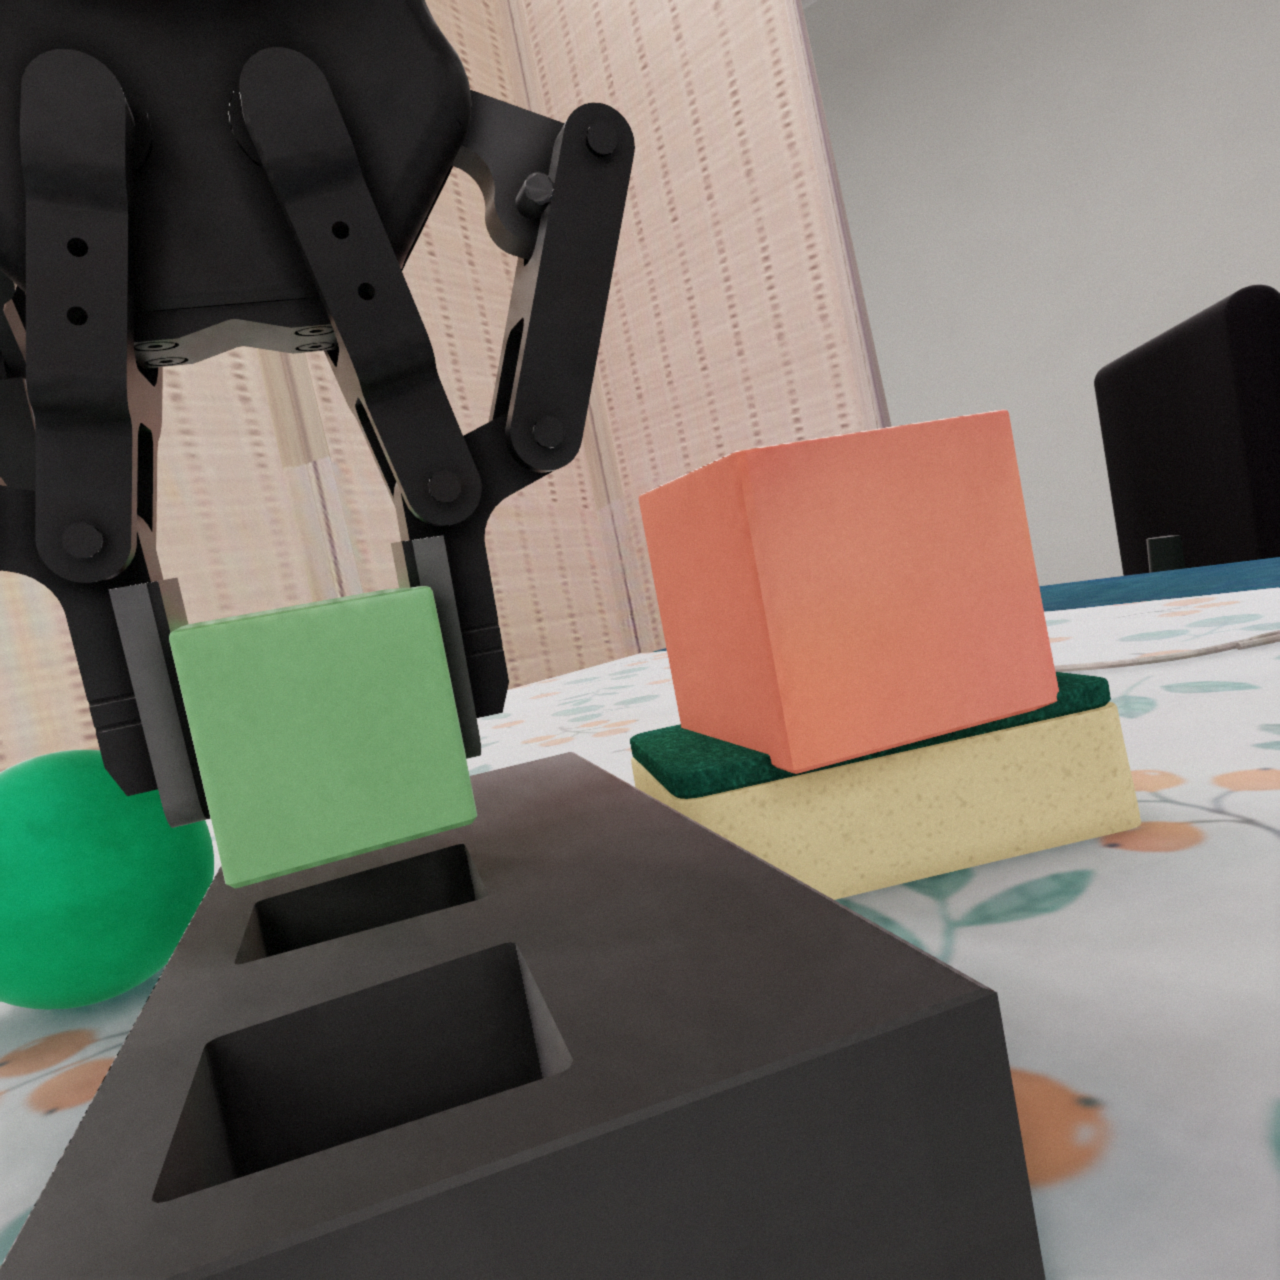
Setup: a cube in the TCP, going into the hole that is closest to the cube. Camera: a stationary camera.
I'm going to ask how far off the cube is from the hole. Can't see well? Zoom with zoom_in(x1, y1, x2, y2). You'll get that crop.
zoom_in(30, 500, 640, 1110)
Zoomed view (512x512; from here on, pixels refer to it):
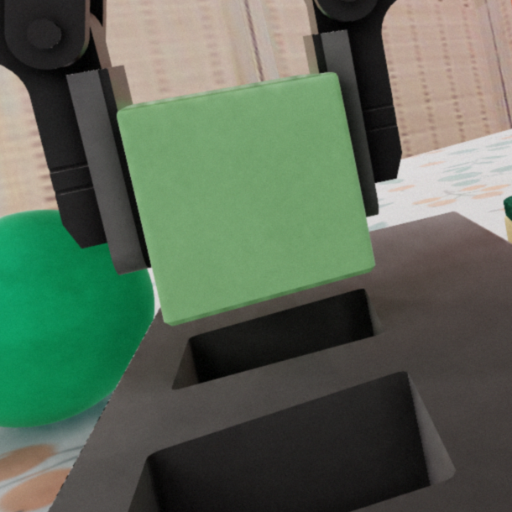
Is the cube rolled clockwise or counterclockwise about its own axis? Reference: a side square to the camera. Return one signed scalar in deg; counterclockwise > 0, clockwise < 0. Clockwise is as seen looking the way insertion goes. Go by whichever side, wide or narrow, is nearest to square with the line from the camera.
+4
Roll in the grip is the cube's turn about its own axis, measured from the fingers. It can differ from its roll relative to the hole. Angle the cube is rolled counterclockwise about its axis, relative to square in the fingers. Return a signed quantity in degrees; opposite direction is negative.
+5
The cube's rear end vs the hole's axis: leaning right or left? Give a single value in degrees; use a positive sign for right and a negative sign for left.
0
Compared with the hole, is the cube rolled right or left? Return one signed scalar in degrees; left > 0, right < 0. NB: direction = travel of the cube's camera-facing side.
-6
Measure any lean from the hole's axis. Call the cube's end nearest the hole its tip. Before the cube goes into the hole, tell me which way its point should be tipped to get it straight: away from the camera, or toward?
Toward
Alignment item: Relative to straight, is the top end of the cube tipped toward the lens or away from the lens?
The top end is tipped 3° toward the lens.
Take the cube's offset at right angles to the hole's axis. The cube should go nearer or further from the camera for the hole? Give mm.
Further, 1.6 mm.
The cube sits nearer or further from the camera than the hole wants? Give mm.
Nearer, 1.6 mm.
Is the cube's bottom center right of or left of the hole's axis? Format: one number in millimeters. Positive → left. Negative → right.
+0.7
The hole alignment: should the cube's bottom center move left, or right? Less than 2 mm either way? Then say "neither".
neither
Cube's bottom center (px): (265, 276)
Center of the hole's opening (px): (281, 332)
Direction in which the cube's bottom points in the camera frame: [0.17, 0.98, 0.11]
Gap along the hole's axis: 12.4 mm
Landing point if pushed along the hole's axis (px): (278, 335)
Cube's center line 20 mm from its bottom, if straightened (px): (244, 178)
